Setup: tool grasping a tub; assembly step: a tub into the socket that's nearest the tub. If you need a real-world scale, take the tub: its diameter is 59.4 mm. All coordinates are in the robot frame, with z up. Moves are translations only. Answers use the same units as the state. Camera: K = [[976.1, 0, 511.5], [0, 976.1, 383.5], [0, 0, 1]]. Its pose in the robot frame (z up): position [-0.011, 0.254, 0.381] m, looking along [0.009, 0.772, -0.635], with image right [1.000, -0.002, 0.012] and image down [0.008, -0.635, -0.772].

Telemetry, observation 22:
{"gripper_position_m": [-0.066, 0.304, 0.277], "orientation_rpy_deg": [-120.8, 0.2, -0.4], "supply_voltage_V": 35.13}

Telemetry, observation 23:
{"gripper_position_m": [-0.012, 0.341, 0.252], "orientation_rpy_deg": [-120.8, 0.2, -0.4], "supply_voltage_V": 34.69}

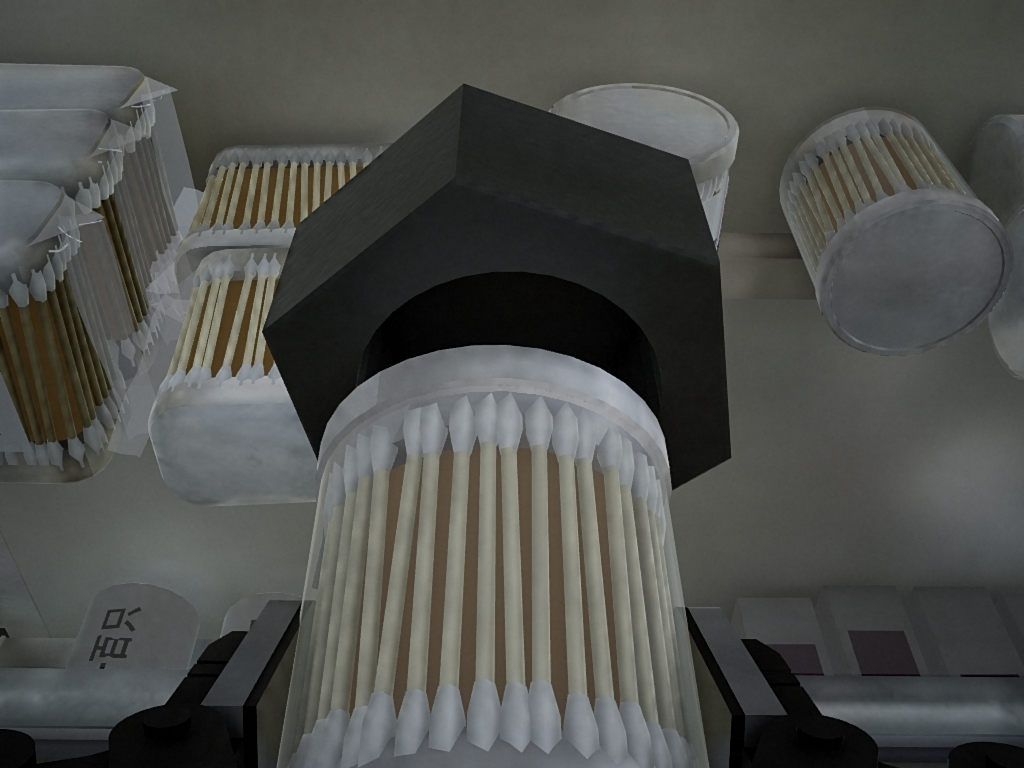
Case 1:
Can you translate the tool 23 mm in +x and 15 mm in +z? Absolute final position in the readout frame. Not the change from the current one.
[0.011, 0.341, 0.267]
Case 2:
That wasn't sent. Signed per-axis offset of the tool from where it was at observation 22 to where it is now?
[0.054, 0.037, -0.025]
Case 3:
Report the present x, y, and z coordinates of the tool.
[-0.012, 0.341, 0.252]
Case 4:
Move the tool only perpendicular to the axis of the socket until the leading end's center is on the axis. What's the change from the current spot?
[0.003, 0.000, -0.006]
